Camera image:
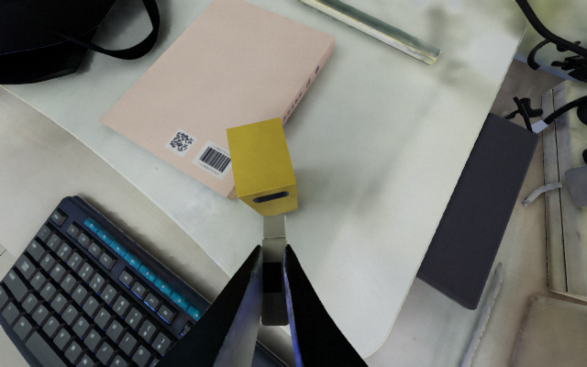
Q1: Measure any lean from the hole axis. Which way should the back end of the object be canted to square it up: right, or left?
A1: It should be canted right.
